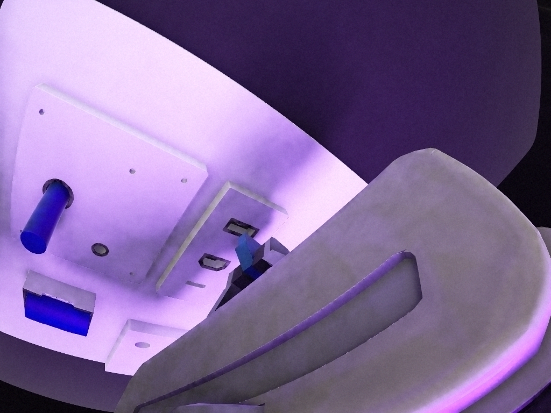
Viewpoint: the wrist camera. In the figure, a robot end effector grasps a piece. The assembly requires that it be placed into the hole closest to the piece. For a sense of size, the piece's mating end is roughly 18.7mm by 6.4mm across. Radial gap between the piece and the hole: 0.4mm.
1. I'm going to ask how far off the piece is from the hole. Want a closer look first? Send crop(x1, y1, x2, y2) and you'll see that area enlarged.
crop(170, 200, 270, 300)
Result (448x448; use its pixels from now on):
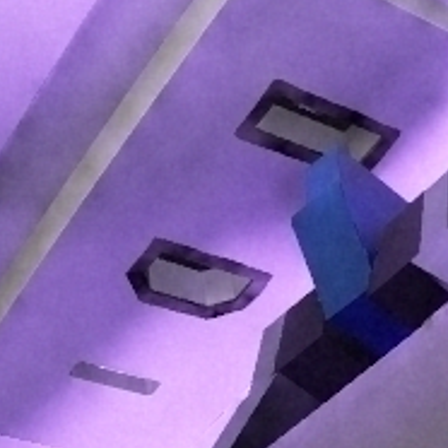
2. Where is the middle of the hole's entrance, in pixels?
(320, 133)
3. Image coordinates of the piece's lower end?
(366, 193)
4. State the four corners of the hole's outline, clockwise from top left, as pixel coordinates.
(280, 94), (384, 137), (356, 169), (253, 129)
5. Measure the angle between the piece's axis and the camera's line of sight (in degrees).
37°
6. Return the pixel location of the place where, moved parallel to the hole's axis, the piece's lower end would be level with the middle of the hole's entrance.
(347, 136)
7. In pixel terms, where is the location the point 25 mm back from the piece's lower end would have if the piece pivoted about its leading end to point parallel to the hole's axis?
(411, 327)
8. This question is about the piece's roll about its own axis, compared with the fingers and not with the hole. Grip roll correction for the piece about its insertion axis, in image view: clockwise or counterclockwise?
counterclockwise
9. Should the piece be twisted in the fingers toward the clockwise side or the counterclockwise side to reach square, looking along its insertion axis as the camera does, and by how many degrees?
the counterclockwise side, 3 degrees
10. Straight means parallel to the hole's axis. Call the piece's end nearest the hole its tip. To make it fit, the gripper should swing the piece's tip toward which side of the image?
Left
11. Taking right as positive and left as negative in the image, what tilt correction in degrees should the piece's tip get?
-8°
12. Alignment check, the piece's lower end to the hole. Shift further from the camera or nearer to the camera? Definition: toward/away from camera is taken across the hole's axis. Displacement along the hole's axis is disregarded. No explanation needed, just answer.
nearer
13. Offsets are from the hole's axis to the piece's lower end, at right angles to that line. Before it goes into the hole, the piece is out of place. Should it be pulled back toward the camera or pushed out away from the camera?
Pulled back
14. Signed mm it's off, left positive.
-3.9 mm
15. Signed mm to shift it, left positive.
3.9 mm
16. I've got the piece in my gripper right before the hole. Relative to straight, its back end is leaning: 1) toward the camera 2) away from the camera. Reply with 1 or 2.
1
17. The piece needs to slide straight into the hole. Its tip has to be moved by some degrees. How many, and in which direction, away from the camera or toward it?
11 degrees, toward the camera.
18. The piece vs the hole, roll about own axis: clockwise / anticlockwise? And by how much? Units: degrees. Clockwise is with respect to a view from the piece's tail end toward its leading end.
clockwise, 11°
